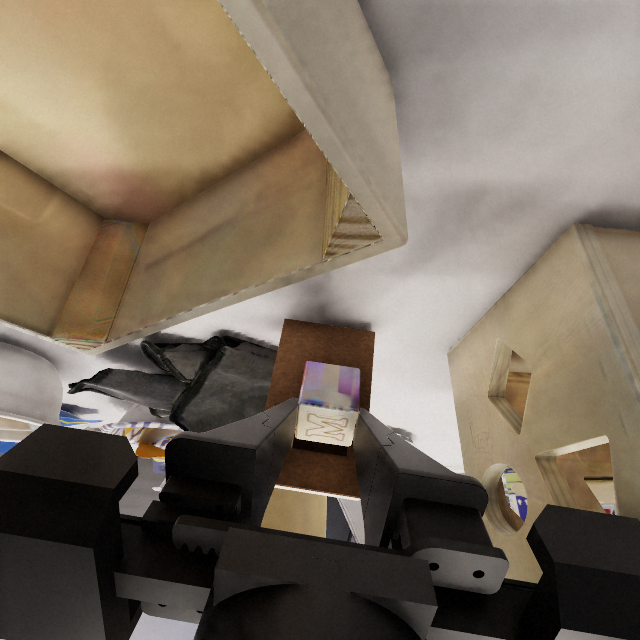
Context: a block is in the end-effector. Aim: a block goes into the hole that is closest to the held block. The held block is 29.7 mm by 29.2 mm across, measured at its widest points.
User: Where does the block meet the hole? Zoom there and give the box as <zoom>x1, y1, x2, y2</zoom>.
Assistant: <zoom>270, 360, 400, 490</zoom>
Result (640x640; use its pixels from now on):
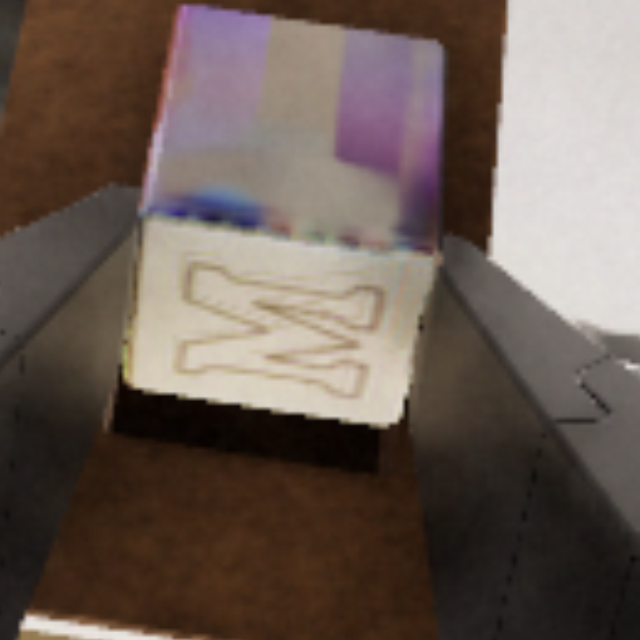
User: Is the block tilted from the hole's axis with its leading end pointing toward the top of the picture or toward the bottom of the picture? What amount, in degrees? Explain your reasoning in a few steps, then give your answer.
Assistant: Leading end at (271, 295)
30 mm back along its center line: (303, 120)
If it were straight, that would be at (290, 223)
The difference has a component of 109.5 px toward the top of the picture
At about 9.8 px/mm, that's 109.5 / 9.8 = 11.2 mm
Its rear end leans asin(11.2 / 30) = 22° that way, so its leading end points toward the bottom of the picture
Answer: Down, 22 degrees
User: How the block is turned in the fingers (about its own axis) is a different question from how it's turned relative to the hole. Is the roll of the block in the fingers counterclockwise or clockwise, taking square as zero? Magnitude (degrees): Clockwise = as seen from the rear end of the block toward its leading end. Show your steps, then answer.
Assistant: Across its leading end, its midline runs from (141, 276) to (401, 315)
Square in the fingers, that would run from (141, 274) to (401, 316)
So it's rolled about 1° counterclockwise
Answer: Counterclockwise, 1 degree
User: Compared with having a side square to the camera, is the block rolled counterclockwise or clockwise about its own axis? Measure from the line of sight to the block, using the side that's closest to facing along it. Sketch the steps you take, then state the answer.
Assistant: Across its leading end, its midline runs from (141, 276) to (401, 315)
Square to the camera, that would run from (142, 269) to (400, 322)
So it's rolled about 4° counterclockwise
Answer: Counterclockwise
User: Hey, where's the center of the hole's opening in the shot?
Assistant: (265, 309)
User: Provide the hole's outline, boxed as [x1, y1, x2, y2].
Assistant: [100, 154, 419, 478]
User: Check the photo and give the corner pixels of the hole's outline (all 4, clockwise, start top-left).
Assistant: (149, 154), (419, 195), (392, 478), (100, 432)
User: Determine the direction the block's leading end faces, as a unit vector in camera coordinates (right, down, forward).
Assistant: [-0.10, 0.77, 0.63]
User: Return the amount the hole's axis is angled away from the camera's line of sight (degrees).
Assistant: 13 degrees
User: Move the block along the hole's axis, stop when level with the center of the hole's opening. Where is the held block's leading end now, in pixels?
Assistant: (267, 310)
